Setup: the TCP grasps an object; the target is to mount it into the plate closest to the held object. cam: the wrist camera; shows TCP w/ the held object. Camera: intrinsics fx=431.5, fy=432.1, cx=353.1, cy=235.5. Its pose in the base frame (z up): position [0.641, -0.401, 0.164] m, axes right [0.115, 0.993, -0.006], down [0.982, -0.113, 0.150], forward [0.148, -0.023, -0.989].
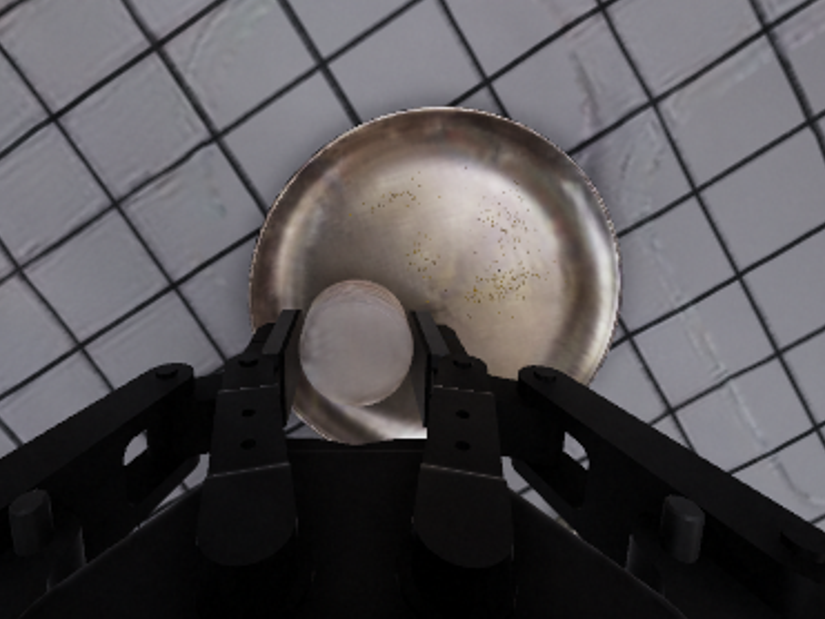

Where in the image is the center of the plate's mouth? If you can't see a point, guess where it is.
(437, 299)
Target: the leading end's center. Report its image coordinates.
(356, 330)
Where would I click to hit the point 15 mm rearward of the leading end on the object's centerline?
(355, 348)
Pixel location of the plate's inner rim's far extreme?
(480, 458)
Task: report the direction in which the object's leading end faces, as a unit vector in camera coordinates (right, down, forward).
[0.01, -0.19, 0.98]
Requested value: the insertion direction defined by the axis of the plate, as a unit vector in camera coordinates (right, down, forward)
[0.01, -0.15, 0.99]
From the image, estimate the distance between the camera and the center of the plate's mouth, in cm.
16.5 cm
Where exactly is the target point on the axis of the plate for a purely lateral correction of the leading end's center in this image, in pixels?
(439, 302)
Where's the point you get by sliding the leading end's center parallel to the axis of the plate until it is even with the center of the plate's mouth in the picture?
(356, 327)
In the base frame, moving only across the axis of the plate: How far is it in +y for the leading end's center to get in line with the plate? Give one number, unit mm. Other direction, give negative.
31.3
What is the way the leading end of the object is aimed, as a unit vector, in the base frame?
[-0.04, 0.01, -1.00]
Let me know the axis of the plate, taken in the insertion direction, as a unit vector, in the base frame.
[0.00, 0.00, -1.00]
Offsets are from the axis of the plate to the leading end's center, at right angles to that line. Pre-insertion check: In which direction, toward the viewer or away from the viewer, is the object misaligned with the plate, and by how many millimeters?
Away from the viewer, 2.0 mm
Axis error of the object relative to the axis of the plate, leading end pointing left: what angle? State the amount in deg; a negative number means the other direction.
-1
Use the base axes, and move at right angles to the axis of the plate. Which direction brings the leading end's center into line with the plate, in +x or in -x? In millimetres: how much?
7.2 mm -x
